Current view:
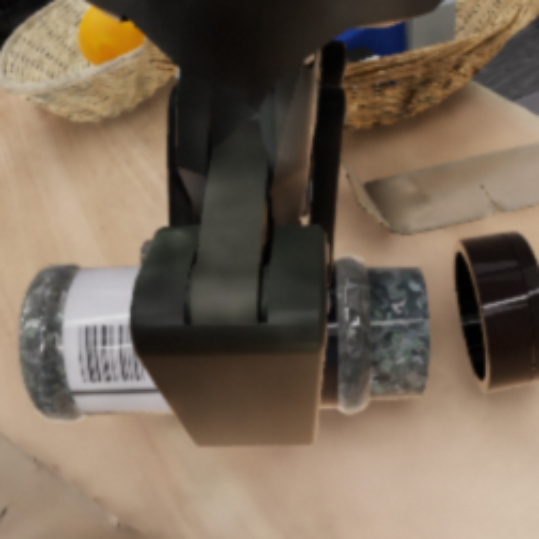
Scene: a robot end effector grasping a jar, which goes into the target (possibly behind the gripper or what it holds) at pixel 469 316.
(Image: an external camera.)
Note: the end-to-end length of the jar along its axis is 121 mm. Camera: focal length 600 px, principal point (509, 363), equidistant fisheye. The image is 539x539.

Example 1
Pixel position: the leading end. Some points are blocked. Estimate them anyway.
(416, 332)
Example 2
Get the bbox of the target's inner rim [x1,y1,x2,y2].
[455, 251, 486, 381]
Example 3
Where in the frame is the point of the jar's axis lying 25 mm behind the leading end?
(337, 333)
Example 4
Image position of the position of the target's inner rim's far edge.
(460, 318)
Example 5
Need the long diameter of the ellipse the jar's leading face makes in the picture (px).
131
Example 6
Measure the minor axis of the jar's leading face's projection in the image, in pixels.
24
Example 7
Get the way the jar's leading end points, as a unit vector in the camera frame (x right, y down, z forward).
[0.94, -0.03, 0.33]
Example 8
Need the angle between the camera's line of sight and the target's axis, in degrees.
81
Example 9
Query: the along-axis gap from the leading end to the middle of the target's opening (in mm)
17.5
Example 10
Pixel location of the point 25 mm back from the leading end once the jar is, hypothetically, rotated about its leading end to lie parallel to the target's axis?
(338, 347)
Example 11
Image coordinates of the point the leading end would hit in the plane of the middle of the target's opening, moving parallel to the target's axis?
(470, 322)
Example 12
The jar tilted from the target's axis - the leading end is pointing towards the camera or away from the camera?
Away
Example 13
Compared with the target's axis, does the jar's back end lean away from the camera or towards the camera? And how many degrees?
7° towards
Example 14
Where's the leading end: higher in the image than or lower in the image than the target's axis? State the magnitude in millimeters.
1.8 mm lower
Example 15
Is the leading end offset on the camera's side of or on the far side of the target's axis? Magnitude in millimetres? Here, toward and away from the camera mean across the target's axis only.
Hard to tell from this view: probably between 4.0 mm to the camera's side and 15.0 mm to the far side. A closer look or another angle would help.
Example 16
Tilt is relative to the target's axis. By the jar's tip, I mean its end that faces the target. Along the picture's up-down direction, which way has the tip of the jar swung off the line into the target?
Downward
